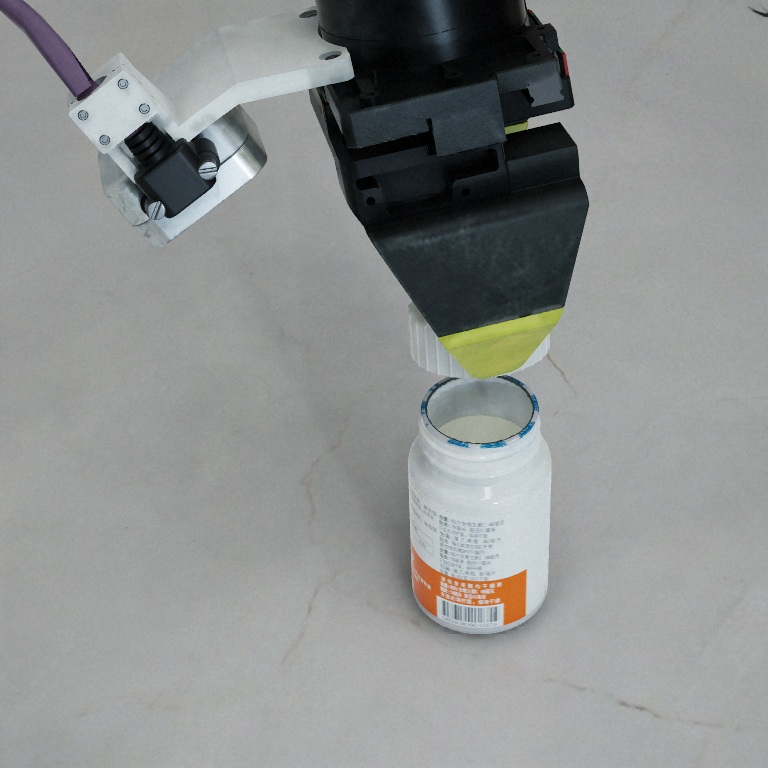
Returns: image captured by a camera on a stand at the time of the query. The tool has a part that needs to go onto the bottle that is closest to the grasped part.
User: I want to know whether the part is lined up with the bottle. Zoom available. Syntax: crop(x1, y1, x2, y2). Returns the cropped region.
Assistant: crop(360, 240, 600, 480)
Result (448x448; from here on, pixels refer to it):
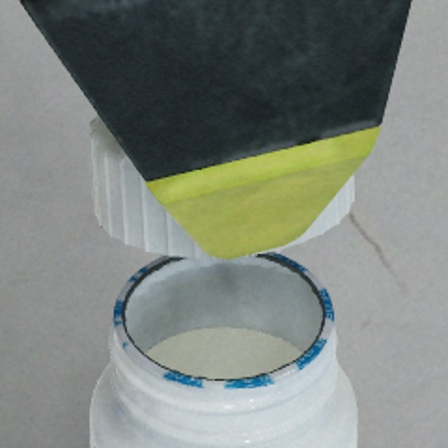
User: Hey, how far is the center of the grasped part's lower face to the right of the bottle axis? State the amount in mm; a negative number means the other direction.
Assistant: 0.2
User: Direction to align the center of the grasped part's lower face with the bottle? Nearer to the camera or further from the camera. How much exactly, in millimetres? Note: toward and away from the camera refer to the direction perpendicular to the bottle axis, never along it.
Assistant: 12.9 mm nearer
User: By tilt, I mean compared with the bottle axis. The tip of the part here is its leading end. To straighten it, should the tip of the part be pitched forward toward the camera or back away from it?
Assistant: The tip should be pitched back away from the camera.
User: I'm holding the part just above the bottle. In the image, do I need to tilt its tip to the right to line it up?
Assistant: No
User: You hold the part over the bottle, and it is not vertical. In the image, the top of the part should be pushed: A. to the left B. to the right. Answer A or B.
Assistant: B
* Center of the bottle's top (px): (223,312)
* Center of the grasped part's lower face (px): (224,202)
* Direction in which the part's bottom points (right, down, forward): [0.08, 0.90, 0.43]
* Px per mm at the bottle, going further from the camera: 4.1
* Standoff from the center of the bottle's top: 12.2 mm
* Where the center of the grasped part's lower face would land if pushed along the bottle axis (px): (224,260)
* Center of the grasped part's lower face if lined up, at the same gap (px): (223,254)
